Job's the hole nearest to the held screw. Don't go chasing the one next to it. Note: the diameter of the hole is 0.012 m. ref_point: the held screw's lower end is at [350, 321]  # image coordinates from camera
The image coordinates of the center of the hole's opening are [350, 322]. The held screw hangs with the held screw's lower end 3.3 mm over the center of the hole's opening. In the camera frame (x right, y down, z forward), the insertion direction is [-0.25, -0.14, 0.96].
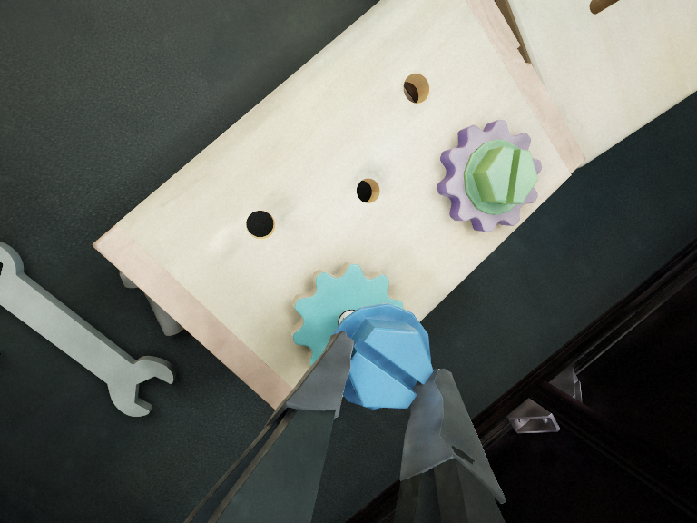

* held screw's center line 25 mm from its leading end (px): [364, 336]
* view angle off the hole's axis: 23°
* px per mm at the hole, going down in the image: 2.1
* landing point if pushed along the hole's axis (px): [348, 319]
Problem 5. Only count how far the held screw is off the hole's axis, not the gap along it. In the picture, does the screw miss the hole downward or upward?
It misses upward in the picture.
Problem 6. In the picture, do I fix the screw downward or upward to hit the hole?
Fix it downward in the picture.
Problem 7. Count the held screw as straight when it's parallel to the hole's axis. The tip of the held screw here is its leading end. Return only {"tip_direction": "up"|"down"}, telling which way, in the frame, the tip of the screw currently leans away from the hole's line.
{"tip_direction": "down"}
